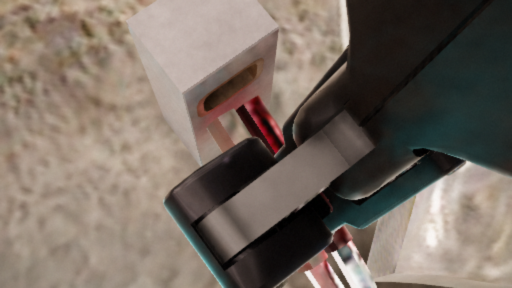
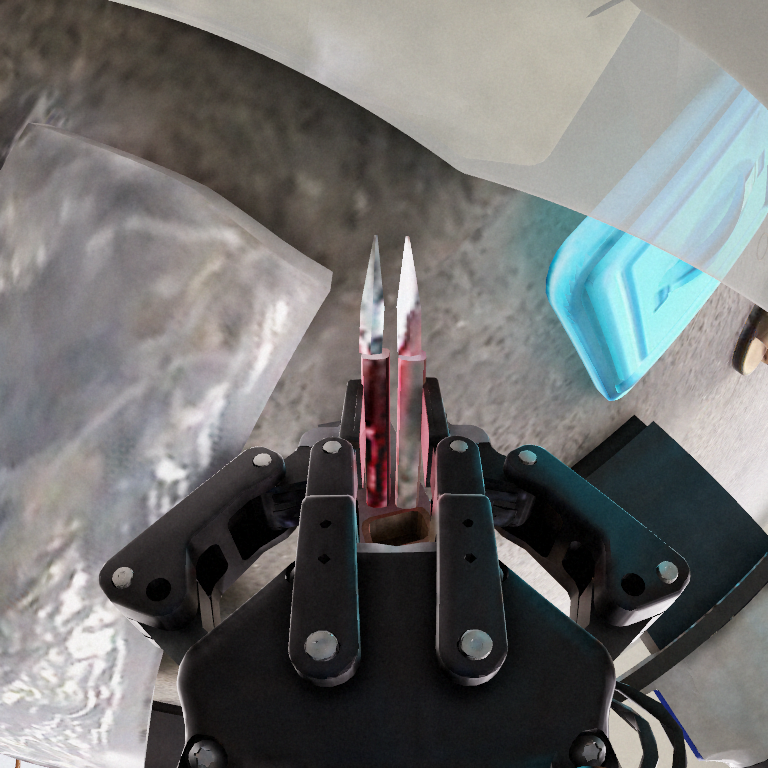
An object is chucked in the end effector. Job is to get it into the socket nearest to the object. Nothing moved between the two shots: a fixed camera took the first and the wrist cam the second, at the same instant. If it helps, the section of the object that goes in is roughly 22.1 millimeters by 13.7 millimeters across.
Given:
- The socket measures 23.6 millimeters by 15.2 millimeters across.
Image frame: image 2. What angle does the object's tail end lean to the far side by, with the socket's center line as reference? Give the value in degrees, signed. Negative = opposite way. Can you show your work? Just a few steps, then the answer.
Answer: Leading end at (392, 498)
50 mm back along its center line: (394, 389)
If it were straight, that would be at (393, 403)
The difference has a component of 17.1 px to the far side
At about 1.64 px/mm, that's 17.1 / 1.64 = 10.4 mm
Its tail end leans asin(10.4 / 50) = 12° that way, so its leading end points to the near side
Answer: 12
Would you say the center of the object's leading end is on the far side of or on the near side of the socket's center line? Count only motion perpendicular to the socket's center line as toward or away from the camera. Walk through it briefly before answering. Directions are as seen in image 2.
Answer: Image 2: leading end at (392, 498), socket at (398, 529)
Image 1: leading end at (232, 111), socket at (230, 88)
Let g be the gap along the axis, d the offset away from image 2's camera, and s the offset to the right in image 2
s ≈ -2.8 mm
In image 2 it looks 13.1 mm out along the axis: 0.58 g + 0.82 d + 0.01 s = 13.1
In image 1 it looks 7.0 mm out along the axis: 0.95 g + 0.26 d - 0.16 s = 7.0
Solving: g = 3.1 mm, d = 13.8 mm
Answer: far side
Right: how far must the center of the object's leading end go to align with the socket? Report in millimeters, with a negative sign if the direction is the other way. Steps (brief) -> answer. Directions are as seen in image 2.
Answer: Leading end at (392, 498), socket at (398, 529)
Gap along the axis ≈ 3.0 mm
Pushed straight in, it lands at (392, 503)
Its miss has a component of 6.7 px left
Scale that way ≈ 2.4 px/mm
Offset = 6.7 / 2.4 = 2.8 mm
Answer: 2.8
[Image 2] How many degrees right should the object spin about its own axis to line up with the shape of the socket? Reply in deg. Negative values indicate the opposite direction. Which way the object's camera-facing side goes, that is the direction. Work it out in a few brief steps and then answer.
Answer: Across its leading end, its midline runs from (367, 498) to (418, 498)
Matched to the socket, that would run from (367, 503) to (416, 493)
So it's rolled about 18° left
Answer: 18
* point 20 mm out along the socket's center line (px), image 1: (265, 131)
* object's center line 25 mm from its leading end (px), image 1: (268, 167)
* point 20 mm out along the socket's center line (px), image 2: (399, 498)
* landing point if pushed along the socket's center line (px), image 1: (227, 105)
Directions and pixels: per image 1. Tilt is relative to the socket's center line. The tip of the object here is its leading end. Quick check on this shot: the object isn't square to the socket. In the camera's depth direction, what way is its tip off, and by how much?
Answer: Toward the camera, 10°
